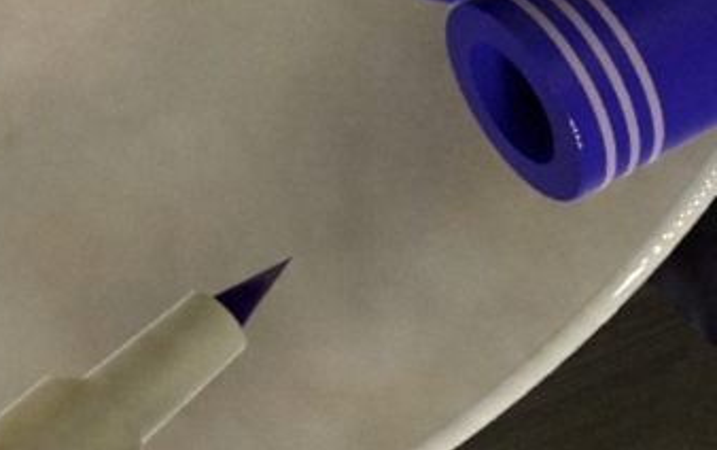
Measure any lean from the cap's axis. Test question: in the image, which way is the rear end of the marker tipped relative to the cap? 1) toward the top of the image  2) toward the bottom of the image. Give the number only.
2
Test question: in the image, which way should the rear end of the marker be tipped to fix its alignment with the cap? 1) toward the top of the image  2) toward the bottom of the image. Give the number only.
1
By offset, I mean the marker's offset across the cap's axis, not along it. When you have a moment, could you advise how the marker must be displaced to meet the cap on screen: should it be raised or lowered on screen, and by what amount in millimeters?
Raised, 2.6 mm
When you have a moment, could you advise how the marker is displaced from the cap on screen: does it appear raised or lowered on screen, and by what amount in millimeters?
Lowered, 2.6 mm
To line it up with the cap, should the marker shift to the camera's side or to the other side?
the other side
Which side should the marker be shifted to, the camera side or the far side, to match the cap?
The far side, 8.7 mm.
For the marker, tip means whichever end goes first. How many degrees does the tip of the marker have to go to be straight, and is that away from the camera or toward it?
13°, toward the camera
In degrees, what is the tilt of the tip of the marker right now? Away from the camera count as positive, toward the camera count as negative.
+13°
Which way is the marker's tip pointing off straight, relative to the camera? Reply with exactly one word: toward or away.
away
